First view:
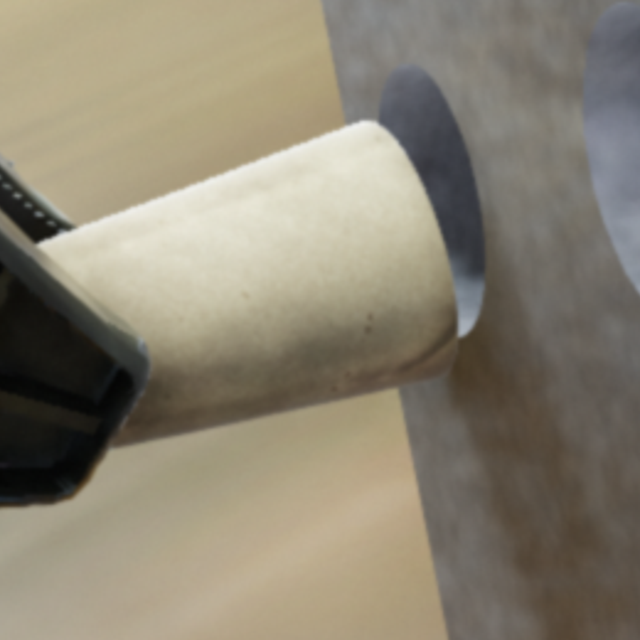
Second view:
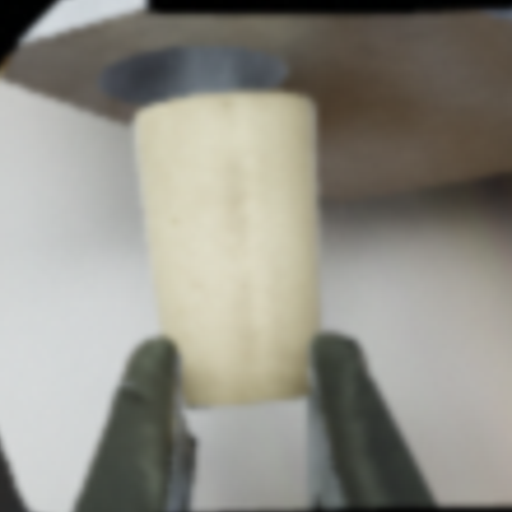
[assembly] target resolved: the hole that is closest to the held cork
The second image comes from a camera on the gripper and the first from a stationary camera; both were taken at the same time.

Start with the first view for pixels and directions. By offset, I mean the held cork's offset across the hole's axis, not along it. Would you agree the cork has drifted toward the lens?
Yes

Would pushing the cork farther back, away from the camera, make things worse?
No

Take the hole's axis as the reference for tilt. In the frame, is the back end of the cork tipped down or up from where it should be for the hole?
down

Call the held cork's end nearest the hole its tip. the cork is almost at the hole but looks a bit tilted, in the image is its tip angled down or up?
its tip is angled up.

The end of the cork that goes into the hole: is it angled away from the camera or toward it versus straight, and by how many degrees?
Toward the camera, 2°

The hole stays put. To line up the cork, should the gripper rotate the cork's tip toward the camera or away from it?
Rotate the tip 2° away from the camera.

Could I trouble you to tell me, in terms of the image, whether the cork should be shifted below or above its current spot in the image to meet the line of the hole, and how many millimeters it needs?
Above, 3.3 mm
